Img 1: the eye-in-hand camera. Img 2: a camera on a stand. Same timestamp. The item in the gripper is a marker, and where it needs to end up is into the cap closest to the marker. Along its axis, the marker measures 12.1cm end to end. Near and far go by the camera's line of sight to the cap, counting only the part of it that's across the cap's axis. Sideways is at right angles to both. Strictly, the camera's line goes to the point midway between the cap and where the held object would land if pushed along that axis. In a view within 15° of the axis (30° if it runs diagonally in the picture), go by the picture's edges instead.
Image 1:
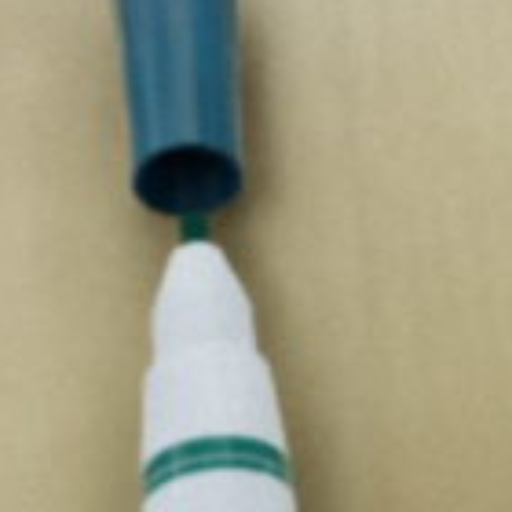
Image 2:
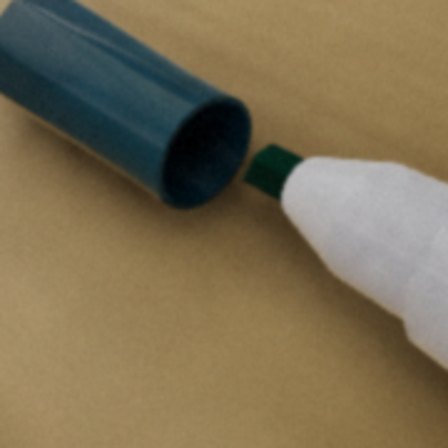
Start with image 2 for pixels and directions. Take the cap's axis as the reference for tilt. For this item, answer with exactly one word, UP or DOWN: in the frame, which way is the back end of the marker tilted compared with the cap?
UP

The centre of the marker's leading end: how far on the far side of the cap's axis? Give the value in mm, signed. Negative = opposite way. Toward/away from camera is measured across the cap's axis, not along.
-1.4

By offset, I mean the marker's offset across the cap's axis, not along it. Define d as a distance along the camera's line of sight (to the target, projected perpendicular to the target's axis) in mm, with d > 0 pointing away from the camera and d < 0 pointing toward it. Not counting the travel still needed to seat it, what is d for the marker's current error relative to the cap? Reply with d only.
-1.4

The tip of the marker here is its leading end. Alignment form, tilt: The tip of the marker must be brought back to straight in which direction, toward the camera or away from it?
The tip must be brought back 2° toward the camera.
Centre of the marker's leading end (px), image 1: (192, 212)
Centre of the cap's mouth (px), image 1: (187, 181)
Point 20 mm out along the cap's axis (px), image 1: (198, 319)
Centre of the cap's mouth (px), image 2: (206, 154)
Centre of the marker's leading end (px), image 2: (248, 163)
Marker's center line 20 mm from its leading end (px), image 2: (413, 252)
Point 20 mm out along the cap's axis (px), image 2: (352, 245)
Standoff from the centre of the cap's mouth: 6.2 mm
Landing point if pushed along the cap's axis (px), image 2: (207, 138)
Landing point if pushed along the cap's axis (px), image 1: (189, 170)
